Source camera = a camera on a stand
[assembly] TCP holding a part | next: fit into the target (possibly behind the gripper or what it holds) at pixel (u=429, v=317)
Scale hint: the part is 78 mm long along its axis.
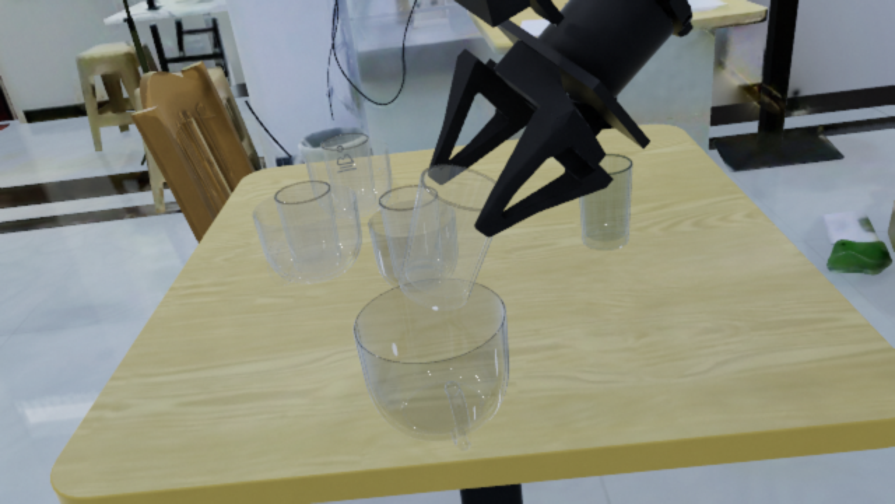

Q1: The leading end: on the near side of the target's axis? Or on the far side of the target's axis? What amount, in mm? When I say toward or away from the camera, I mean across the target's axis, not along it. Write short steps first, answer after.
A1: Leading end at [433, 289], target at [429, 317]
Gap along the axis ≈ 18.9 mm
Pushed straight in, it lands at [437, 313]
Its miss has a component of 2.3 px to the far side
Scale that way ≈ 0.82 px/mm
Offset = 2.3 / 0.82 = 2.8 mm
Answer: far side, 2.8 mm
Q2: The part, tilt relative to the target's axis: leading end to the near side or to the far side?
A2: far side
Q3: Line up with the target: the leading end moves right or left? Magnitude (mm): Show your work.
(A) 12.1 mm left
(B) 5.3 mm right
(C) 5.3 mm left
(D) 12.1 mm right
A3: Leading end at [433, 289], target at [429, 317]
Gap along the axis ≈ 18.9 mm
Pushed straight in, it lands at [437, 313]
Its miss has a component of 8.0 px right
Scale that way ≈ 1.51 px/mm
Offset = 8.0 / 1.51 = 5.3 mm
Answer: C
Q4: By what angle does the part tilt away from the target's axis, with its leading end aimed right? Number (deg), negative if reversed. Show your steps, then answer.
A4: Leading end at [433, 289]
50 mm back along its center line: [452, 225]
If it were straight, that would be at [423, 220]
The difference has a component of 28.0 px right
At about 1.62 px/mm, that's 28.0 / 1.62 = 17.3 mm
Its top leans asin(17.3 / 50) = 20° that way, so its leading end points left
Answer: -20
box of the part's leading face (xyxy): [398, 268, 467, 311]
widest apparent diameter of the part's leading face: 71 px
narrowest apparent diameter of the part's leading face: 40 px
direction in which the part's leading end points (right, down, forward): [-0.25, 0.82, 0.52]
